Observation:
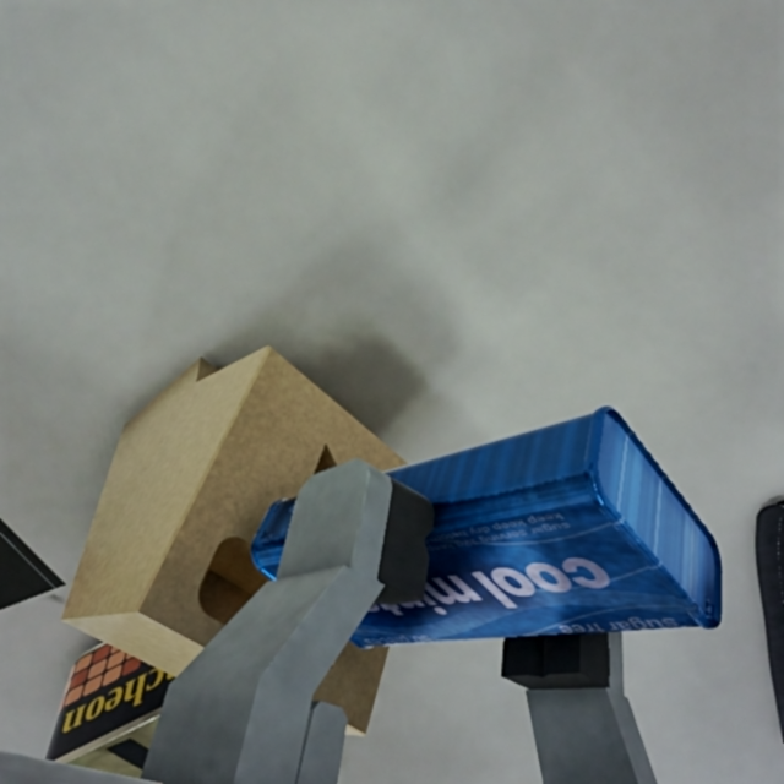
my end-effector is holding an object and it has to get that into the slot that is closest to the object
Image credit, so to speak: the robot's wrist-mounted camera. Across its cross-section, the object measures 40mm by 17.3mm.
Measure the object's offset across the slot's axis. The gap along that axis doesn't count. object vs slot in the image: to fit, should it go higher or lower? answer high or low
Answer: low
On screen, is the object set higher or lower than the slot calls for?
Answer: higher
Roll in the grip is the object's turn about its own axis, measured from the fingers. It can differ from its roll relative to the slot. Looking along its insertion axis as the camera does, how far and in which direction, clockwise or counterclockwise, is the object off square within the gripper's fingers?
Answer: It's 13° clockwise off square in the fingers.
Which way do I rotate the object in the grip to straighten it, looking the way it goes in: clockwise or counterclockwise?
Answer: counterclockwise
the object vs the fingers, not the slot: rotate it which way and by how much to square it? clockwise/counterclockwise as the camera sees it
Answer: counterclockwise, 13°
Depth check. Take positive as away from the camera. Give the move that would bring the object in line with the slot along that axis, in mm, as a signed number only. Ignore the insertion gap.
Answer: -3.0
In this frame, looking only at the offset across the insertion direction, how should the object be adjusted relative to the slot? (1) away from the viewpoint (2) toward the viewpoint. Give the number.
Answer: 2
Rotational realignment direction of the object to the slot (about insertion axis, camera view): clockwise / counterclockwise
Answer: counterclockwise
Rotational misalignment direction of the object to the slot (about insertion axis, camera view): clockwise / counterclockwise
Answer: clockwise
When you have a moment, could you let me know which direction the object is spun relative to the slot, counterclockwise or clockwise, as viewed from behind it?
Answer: Clockwise
